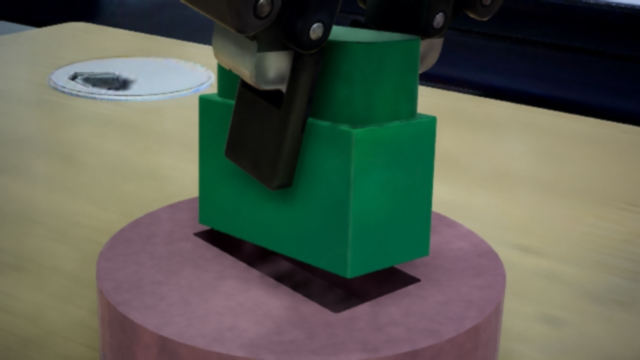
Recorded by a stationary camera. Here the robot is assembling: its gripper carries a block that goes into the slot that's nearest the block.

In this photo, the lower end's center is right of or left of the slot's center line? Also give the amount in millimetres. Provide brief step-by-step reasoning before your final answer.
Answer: Lower end at [309, 238], slot at [302, 256]
Gap along the axis ≈ 5.8 mm
Pushed straight in, it lands at [308, 257]
Its miss has a component of 6.3 px right
Scale that way ≈ 3.54 px/mm
Offset = 6.3 / 3.54 = 1.8 mm
Final answer: right, 1.8 mm
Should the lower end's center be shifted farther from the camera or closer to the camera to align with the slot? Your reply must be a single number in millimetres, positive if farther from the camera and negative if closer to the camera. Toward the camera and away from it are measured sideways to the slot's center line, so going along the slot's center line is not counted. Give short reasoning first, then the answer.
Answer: Lower end at [309, 238], slot at [302, 256]
Gap along the axis ≈ 5.8 mm
Pushed straight in, it lands at [308, 257]
Its miss has a component of 1.0 px closer to the camera
Scale that way ≈ 1.47 px/mm
Offset = 1.0 / 1.47 = 0.7 mm
Final answer: +0.7
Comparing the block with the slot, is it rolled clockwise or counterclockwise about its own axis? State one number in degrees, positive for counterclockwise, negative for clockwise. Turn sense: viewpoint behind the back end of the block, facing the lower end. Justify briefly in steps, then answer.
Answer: Across its lower end, its midline runs from [266, 248] to [348, 228]
Matched to the slot, that would run from [265, 248] to [349, 229]
So it's rolled about 2° counterclockwise
Final answer: +2
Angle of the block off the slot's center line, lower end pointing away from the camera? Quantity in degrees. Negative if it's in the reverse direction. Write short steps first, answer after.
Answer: If it were straight, the block would be seen about 67° from end-on
It's seen about 73° from end-on
Its back end leans 73 - 67 = 6° farther from the camera, so its lower end points closer to the camera
Final answer: -6
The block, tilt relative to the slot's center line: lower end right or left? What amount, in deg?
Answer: 0 degrees
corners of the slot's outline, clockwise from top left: [191, 233], [275, 209], [422, 280], [336, 314]
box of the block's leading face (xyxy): [197, 206, 430, 279]
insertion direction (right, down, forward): [-0.03, 0.94, 0.34]
